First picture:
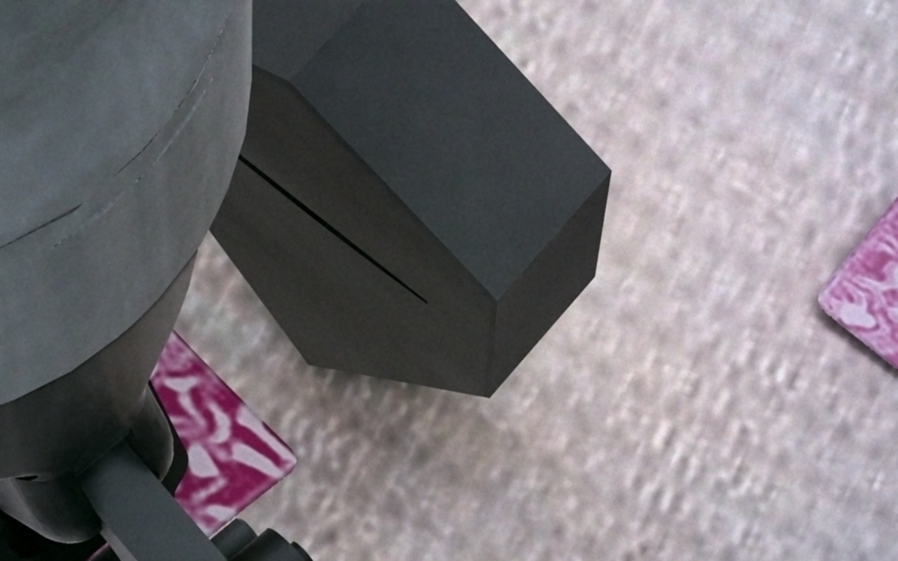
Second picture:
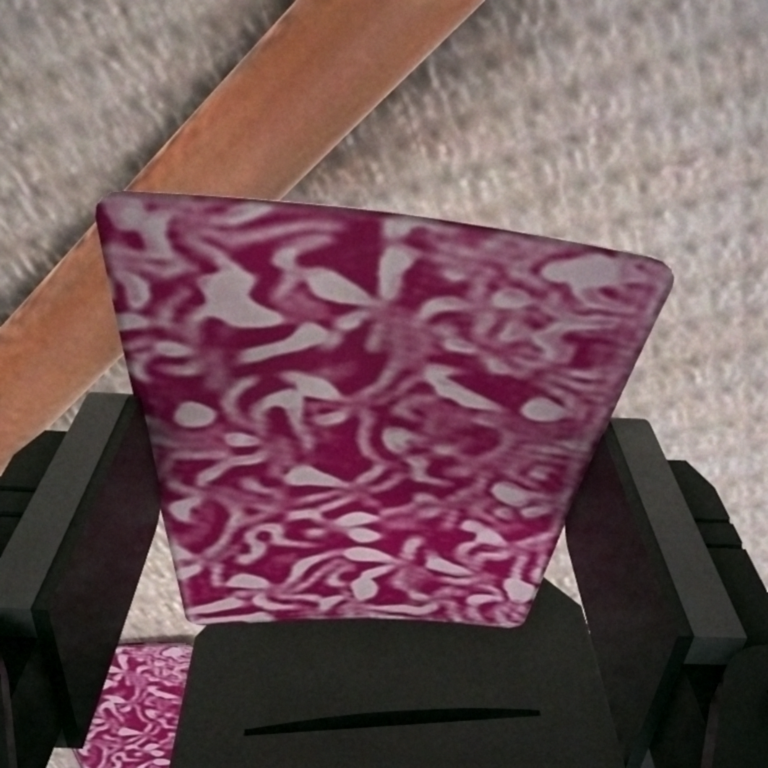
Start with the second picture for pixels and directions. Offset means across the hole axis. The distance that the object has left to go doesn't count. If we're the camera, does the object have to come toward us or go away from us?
away from us

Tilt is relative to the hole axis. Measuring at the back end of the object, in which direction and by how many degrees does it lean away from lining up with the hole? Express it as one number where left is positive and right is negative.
-6°

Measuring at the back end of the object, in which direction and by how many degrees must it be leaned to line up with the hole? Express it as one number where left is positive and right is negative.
+6°

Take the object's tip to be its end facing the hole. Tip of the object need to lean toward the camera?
Yes

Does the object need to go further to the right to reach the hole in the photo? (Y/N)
Y

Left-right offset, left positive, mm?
3.6 mm

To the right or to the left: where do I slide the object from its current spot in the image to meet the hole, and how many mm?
To the right, 3.6 mm
